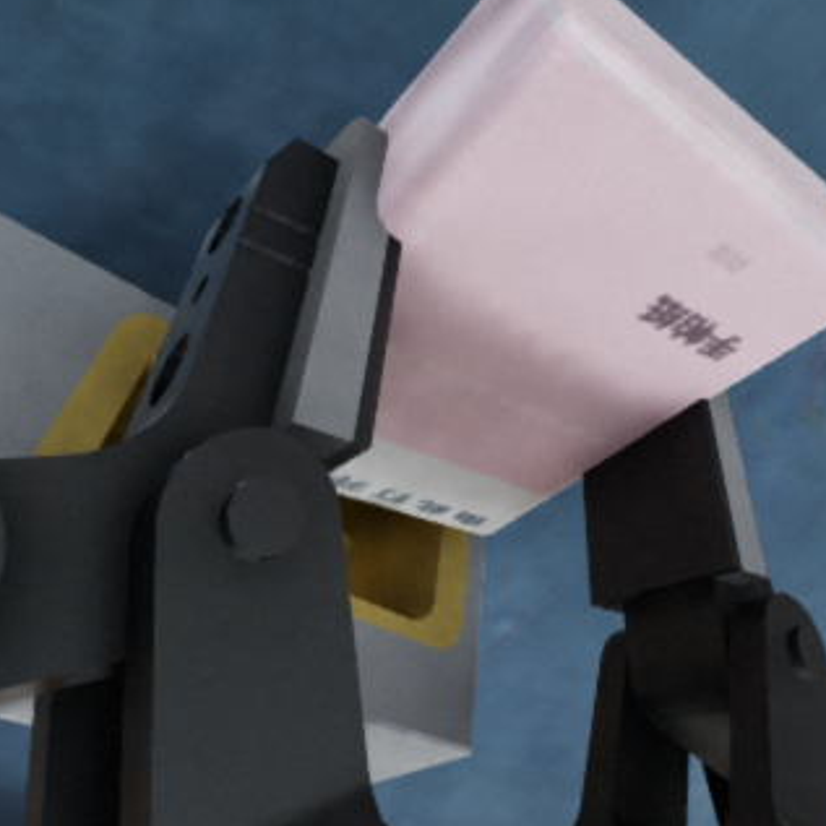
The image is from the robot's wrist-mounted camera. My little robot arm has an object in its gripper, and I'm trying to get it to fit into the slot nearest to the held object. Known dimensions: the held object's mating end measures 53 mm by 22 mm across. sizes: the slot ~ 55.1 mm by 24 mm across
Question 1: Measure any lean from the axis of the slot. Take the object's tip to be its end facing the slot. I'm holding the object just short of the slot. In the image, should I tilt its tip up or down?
Up
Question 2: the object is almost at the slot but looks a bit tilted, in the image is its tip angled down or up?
its tip is angled down.
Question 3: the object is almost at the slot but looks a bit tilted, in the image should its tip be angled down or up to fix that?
its tip should be angled up.
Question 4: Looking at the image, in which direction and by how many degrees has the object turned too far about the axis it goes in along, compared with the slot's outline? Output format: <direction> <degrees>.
counterclockwise 6.8
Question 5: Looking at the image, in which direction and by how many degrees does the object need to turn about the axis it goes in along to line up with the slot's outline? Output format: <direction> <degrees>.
clockwise 6.8
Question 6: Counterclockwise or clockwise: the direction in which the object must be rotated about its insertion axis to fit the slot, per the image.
clockwise
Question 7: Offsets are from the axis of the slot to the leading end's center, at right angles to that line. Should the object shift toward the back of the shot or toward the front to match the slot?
Toward the front
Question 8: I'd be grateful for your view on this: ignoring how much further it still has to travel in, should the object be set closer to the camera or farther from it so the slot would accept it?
closer
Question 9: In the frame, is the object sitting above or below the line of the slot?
Above
